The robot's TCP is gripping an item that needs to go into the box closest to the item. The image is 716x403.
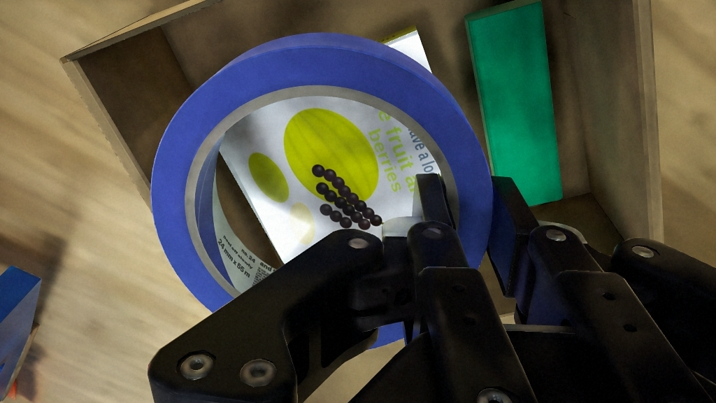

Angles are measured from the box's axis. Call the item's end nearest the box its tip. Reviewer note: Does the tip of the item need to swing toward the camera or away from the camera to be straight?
The tip needs to swing 4° toward the camera.
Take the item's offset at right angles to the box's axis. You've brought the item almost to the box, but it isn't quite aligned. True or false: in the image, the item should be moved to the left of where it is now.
False
